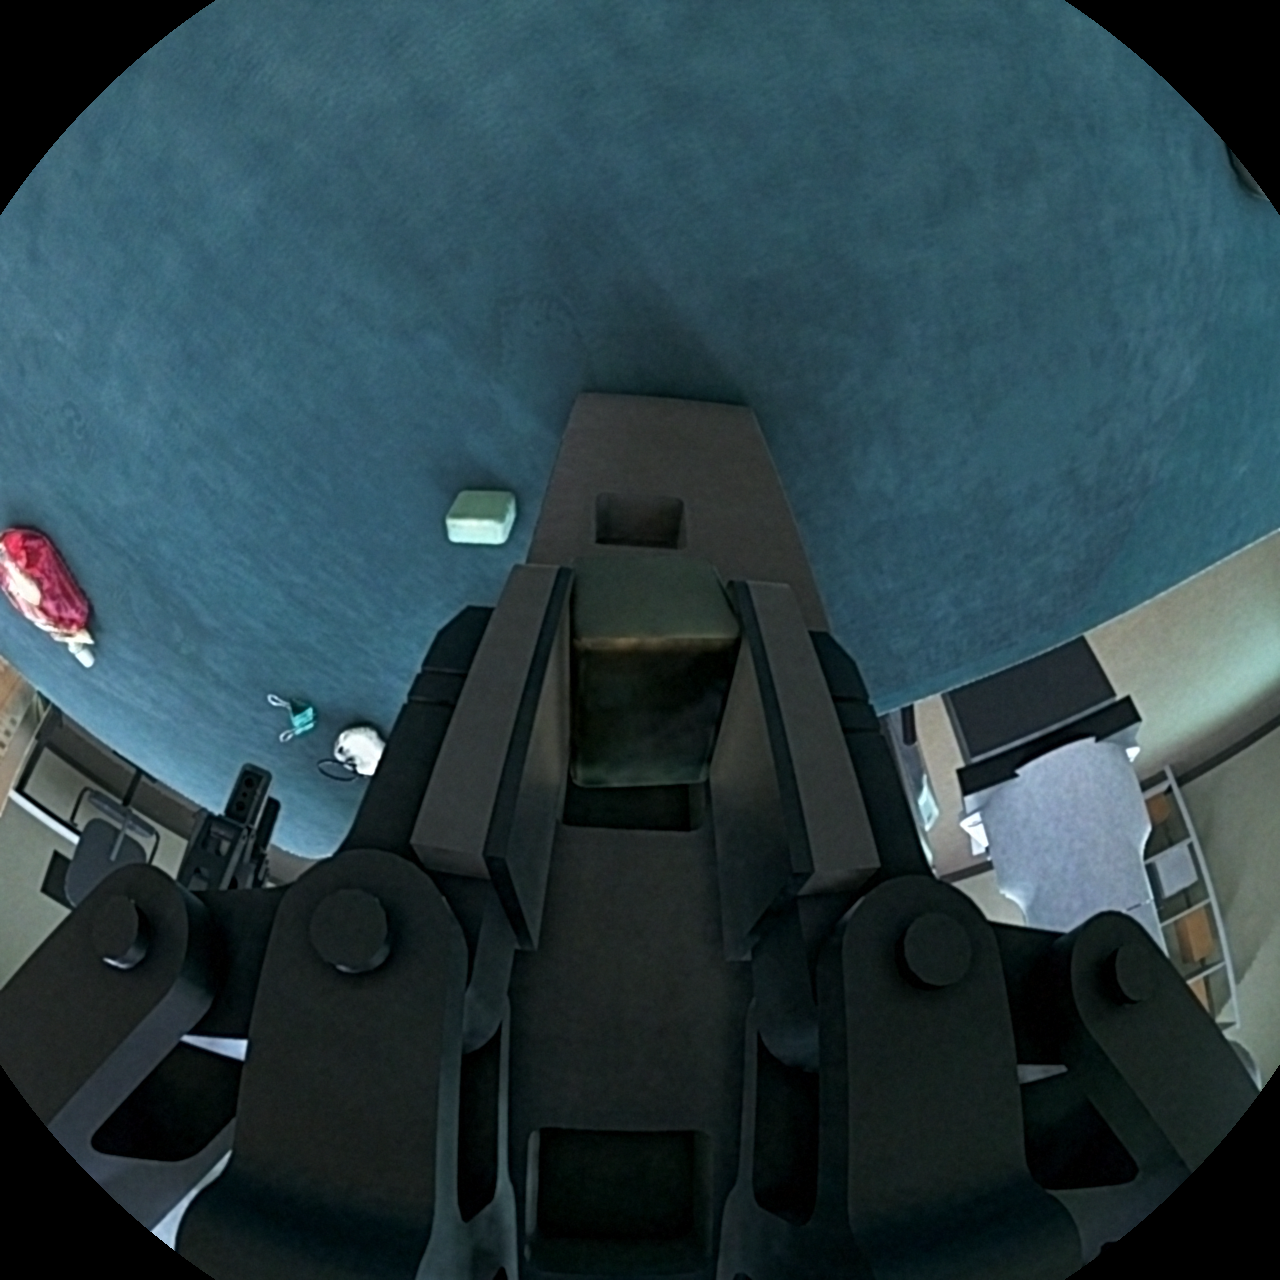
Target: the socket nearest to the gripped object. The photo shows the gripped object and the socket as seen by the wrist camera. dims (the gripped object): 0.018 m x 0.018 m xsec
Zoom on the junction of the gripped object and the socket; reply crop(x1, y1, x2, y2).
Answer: crop(490, 570, 830, 910)
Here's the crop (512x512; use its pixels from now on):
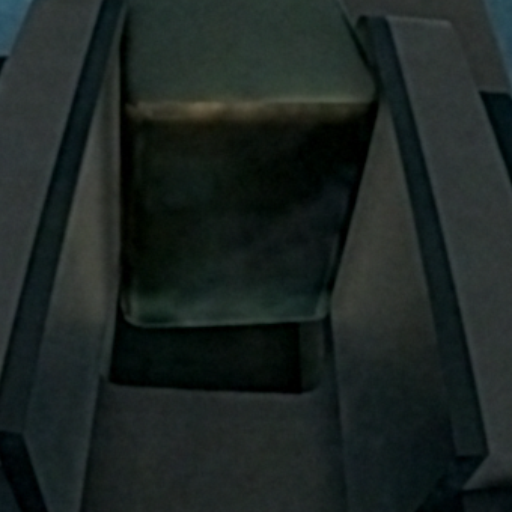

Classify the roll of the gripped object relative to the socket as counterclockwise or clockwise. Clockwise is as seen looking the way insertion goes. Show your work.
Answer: Across its leading end, its midline runs from (119, 251) to (315, 246)
Matched to the socket, that would run from (119, 243) to (317, 254)
So it's rolled about 7° counterclockwise
Answer: Counterclockwise

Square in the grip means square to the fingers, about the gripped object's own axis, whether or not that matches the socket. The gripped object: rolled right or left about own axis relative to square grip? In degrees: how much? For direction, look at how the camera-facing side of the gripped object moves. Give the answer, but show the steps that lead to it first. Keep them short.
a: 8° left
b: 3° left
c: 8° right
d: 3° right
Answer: Across its leading end, its midline runs from (119, 251) to (315, 246)
Square in the fingers, that would run from (119, 241) to (317, 255)
So it's rolled about 8° right
Answer: c

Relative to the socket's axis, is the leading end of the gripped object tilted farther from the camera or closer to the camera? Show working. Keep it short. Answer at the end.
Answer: If it were straight, the gripped object would be seen about 32° from end-on
It's seen about 43° from end-on
Its tail end leans 43 - 32 = 11° farther from the camera, so its leading end points closer to the camera
Answer: Closer

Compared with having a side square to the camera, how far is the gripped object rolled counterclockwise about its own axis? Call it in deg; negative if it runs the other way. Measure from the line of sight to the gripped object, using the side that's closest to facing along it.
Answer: 11

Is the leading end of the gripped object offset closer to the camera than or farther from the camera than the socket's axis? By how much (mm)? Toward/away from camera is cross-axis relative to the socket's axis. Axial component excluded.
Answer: Farther, 0.1 mm
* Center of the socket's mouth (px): (214, 291)
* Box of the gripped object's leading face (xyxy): [117, 180, 336, 332]
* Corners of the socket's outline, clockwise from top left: (116, 197), (315, 208), (326, 394), (95, 383)
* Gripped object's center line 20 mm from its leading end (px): (239, 64)
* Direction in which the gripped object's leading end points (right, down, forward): [-0.08, 0.80, 0.59]
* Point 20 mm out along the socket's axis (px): (230, 167)

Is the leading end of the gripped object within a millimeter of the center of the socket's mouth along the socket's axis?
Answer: No
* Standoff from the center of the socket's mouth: 7.7 mm
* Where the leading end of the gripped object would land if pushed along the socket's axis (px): (213, 290)
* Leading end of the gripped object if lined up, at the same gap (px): (219, 250)
